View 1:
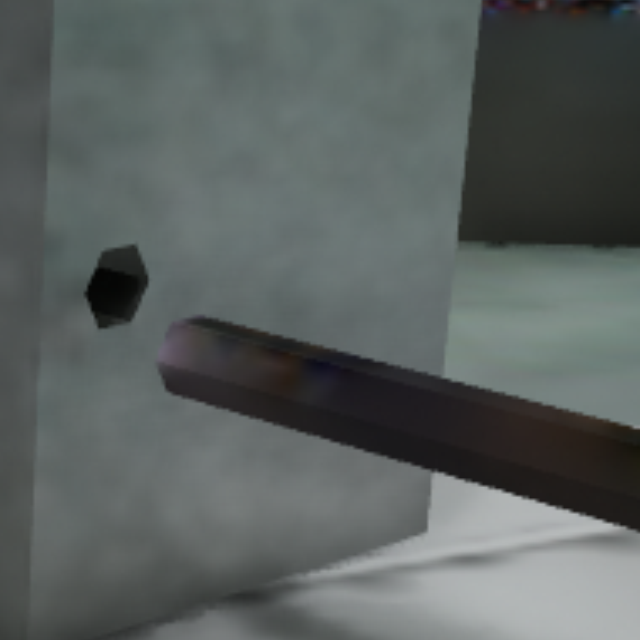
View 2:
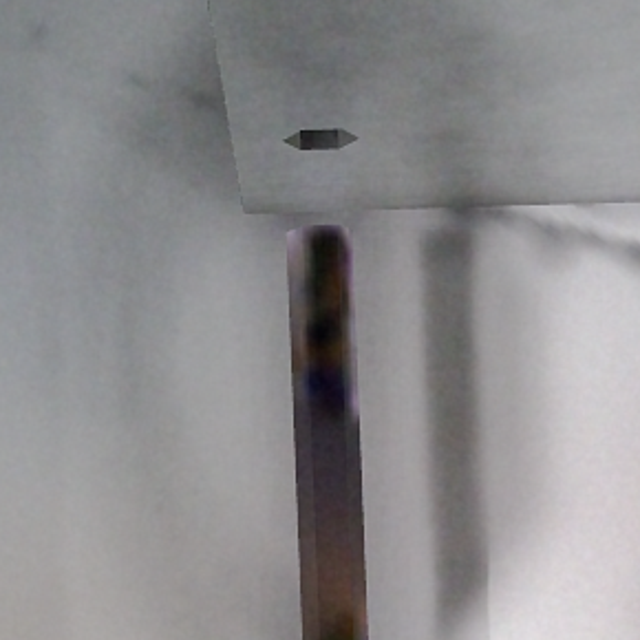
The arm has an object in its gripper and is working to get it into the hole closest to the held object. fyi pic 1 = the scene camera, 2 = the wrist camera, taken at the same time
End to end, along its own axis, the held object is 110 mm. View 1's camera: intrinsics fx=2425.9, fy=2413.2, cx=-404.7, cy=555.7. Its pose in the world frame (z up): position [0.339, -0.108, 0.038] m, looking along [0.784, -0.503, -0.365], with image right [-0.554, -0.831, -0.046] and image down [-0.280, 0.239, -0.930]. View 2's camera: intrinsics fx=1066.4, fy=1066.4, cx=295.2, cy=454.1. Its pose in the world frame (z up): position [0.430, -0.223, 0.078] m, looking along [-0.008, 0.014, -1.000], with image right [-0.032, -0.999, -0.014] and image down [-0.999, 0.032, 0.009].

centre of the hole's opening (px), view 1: x=117, y=286
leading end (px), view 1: x=183, y=353
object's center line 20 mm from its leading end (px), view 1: x=433, y=423
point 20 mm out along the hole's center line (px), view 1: x=352, y=349
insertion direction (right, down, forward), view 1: [-0.55, -0.28, 0.78]
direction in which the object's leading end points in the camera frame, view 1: [-0.56, -0.27, 0.78]
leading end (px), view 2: x=319, y=230
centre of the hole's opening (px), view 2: x=320, y=139
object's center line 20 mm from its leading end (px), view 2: x=328, y=475
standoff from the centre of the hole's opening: 6.5 mm
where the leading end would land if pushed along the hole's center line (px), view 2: x=316, y=151
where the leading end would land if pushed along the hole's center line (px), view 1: x=112, y=333
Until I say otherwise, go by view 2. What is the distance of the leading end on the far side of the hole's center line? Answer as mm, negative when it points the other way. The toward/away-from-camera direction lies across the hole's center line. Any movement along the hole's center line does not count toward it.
3.2
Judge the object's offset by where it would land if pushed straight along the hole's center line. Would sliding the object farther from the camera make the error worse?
Yes
